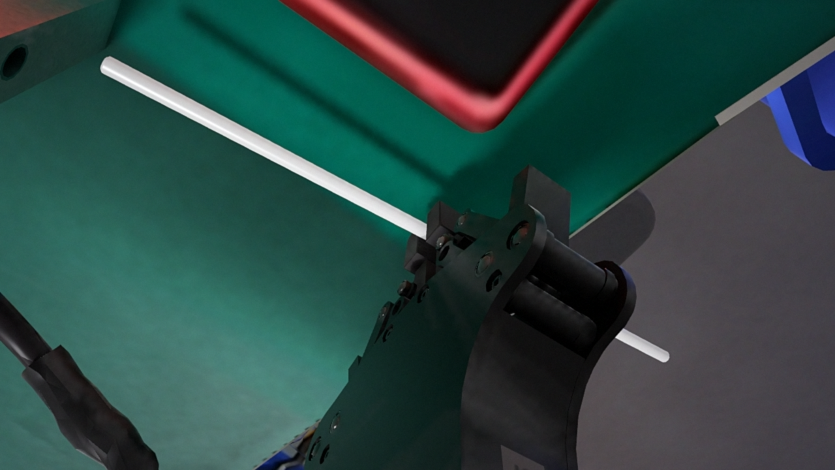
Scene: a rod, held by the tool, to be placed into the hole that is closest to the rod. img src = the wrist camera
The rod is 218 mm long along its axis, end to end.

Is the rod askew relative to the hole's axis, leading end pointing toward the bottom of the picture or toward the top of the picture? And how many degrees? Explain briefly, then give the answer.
Leading end at [103, 63]
50 mm back along its center line: [288, 159]
If it were straight, that would be at [285, 166]
The difference has a component of 8.0 px toward the top of the picture
At about 3.54 px/mm, that's 8.0 / 3.54 = 2.3 mm
Its rear end leans asin(2.3 / 50) = 3° that way, so its leading end points toward the bottom of the picture
=> 3 degrees down
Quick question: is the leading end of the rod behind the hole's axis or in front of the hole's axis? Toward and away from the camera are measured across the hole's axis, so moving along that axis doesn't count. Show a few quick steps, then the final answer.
Leading end at [103, 63], hole at [14, 62]
Gap along the axis ≈ 10.3 mm
Pushed straight in, it lands at [60, 38]
Its miss has a component of 26.8 px away from the viewer
Scale that way ≈ 1.96 px/mm
Offset = 26.8 / 1.96 = 13.7 mm
=> behind
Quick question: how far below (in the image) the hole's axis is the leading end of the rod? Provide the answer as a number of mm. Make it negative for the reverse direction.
-9.8
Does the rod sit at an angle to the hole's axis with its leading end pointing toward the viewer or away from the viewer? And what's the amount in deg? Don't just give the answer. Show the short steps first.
If it were straight, the rod would be seen about 74° from end-on
It's seen about 78° from end-on
Its rear end leans 78 - 74 = 4° away from the viewer, so its leading end points toward the viewer
=> 4 degrees toward
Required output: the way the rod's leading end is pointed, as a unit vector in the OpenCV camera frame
[-0.82, -0.42, -0.38]
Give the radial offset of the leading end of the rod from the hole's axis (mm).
16.9
